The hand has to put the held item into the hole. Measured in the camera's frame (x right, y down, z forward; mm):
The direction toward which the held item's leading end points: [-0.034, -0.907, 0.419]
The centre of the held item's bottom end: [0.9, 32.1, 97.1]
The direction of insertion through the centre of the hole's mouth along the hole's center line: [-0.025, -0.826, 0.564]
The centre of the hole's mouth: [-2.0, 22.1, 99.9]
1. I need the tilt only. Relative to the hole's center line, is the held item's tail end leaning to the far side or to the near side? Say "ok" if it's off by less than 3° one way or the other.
far side
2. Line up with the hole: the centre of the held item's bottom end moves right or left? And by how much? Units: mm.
left, 2.7 mm
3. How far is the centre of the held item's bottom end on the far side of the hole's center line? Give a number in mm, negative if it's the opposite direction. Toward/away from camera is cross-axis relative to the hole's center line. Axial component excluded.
3.4
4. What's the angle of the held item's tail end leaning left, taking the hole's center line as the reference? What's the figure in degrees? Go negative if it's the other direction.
-1
